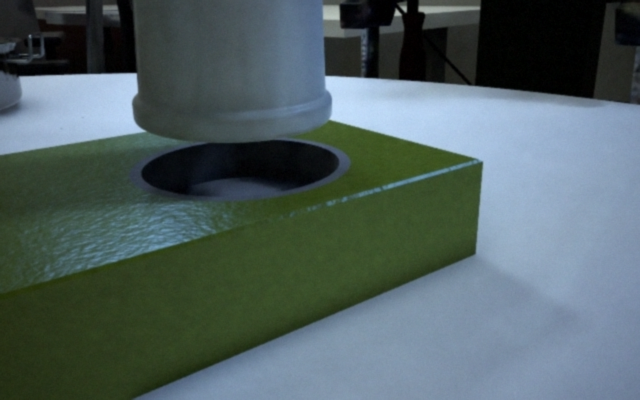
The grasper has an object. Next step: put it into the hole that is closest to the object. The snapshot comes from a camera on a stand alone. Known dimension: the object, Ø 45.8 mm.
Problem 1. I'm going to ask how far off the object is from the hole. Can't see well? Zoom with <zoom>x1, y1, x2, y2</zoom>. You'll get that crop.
<zoom>90, 0, 480, 390</zoom>
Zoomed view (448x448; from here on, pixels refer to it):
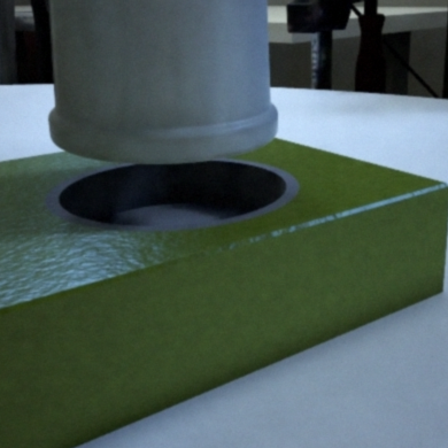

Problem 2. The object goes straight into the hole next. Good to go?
Not yet. Tilt the object's tail end 2 degrees away from the camera, pivoting on its leading end. Move the object 1 mm right. Then slide it straight in.
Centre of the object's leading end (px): (166, 134)
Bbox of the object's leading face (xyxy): [51, 110, 277, 166]
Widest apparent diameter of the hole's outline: 227 px
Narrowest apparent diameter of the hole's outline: 65 px
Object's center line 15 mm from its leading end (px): (163, 59)
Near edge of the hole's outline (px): (177, 225)
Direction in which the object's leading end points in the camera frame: [-0.01, 0.93, 0.38]
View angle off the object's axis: 76 degrees
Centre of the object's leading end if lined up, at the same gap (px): (171, 134)
